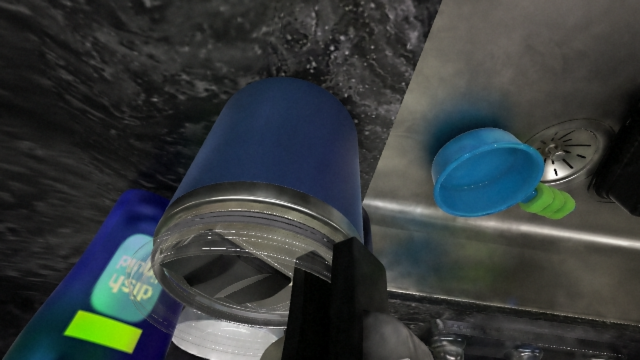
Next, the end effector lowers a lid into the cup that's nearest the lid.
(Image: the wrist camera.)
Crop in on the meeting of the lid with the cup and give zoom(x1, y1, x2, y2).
zoom(70, 10, 420, 360)
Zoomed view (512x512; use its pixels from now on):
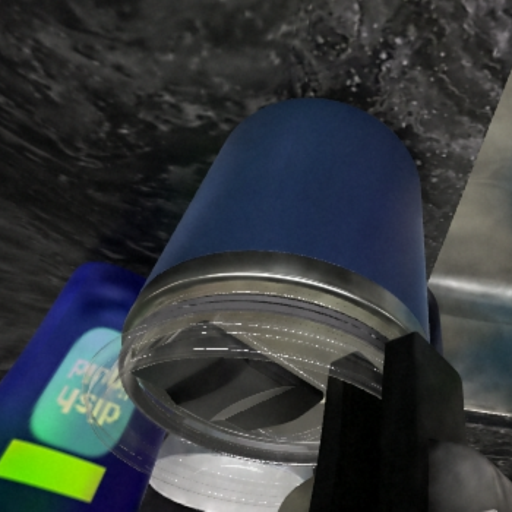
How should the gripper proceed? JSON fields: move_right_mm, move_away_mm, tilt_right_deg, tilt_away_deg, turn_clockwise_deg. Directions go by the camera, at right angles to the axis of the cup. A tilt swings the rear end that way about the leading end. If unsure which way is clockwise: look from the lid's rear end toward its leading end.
{"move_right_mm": 0.2, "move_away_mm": 3.6, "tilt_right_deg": 0, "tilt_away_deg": 0, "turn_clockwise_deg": 0}
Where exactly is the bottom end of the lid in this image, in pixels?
(277, 382)
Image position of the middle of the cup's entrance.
(278, 380)
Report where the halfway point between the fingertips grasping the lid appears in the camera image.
(395, 368)
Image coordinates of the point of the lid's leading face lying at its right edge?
(411, 406)
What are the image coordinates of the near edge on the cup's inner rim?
(298, 287)
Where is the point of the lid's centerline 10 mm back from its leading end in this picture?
(269, 415)
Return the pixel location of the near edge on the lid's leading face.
(297, 290)
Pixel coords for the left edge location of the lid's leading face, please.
(131, 356)
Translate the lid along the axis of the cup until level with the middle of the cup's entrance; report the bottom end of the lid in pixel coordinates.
(279, 373)
